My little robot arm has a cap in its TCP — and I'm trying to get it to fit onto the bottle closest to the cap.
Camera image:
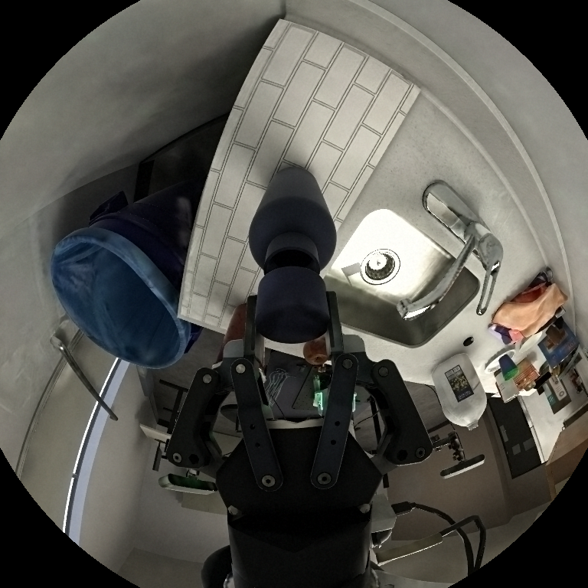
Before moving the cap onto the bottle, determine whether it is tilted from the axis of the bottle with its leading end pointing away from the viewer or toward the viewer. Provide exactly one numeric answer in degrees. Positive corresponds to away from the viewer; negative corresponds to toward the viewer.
-11

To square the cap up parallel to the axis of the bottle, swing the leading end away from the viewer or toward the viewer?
away

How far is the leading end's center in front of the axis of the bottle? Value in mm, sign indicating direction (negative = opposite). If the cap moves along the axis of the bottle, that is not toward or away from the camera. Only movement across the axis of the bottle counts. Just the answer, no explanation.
-6.9

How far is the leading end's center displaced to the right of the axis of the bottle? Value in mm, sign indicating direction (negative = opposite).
+0.4

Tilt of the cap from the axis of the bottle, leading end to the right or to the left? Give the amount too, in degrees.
2 deg left

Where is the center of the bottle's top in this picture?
[291, 271]

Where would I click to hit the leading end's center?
[292, 289]

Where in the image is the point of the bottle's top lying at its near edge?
[292, 246]

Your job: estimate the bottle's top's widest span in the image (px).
56

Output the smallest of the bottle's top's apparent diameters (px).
47

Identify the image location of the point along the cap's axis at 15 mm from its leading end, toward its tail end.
[292, 309]

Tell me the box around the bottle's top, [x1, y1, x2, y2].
[263, 246, 319, 293]

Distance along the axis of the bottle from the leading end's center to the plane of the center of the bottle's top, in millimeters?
10.1 mm

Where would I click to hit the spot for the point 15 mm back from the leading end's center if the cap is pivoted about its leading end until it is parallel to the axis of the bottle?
[291, 306]

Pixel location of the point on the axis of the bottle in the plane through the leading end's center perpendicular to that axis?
[291, 281]

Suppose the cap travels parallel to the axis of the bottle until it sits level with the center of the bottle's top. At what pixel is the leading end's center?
[292, 280]
